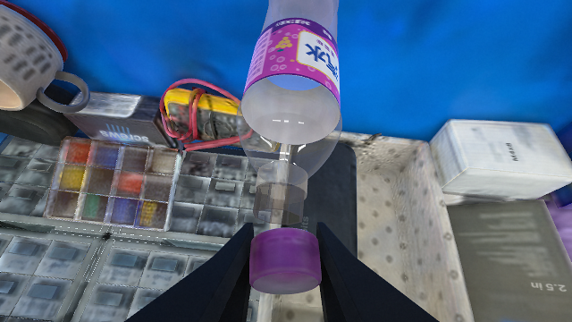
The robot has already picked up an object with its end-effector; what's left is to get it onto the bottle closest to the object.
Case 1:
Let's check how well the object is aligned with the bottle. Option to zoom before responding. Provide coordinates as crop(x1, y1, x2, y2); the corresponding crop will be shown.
crop(230, 160, 370, 300)
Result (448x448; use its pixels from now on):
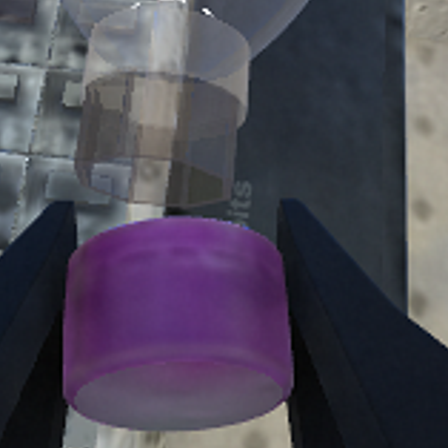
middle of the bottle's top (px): (154,182)
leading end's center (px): (175,269)
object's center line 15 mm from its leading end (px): (178,383)
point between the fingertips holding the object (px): (177,232)
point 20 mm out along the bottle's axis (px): (137,328)
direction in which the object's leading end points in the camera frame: [-0.03, -0.72, 0.69]
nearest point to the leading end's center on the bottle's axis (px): (144,265)
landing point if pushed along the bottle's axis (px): (183,186)
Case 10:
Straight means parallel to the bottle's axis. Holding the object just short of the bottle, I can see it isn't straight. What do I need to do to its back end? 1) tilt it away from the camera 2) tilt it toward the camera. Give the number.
1
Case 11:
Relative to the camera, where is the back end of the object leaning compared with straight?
Toward the camera
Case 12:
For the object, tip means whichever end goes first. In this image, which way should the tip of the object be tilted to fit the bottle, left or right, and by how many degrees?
Right, 7 degrees
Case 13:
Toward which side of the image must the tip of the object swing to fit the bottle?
Right
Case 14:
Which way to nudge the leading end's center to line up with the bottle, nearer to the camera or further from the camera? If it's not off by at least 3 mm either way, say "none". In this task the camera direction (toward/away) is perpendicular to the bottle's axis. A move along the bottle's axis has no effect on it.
none
